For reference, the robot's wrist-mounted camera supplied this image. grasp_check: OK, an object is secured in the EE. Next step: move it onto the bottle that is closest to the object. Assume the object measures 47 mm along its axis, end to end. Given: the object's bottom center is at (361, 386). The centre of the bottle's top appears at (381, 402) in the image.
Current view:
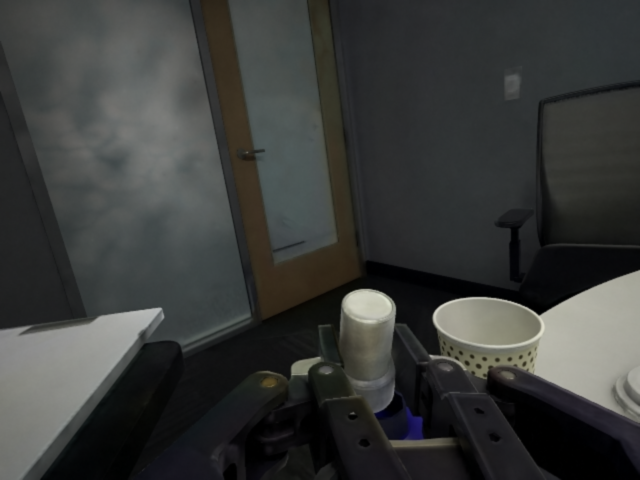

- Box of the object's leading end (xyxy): [329, 362, 393, 414]
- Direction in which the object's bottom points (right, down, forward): [-0.01, 0.88, 0.47]
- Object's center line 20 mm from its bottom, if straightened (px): (356, 347)
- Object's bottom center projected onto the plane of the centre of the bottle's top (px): (363, 405)

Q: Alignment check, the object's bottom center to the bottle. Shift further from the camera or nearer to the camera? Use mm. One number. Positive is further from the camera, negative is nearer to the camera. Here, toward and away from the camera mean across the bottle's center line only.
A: 1

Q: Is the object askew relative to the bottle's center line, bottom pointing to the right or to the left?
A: Left

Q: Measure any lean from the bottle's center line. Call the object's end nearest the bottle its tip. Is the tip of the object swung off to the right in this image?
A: No.

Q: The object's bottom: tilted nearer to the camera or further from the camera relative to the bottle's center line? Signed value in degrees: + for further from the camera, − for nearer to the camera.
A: 14

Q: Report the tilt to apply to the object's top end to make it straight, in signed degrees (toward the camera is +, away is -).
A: -14°
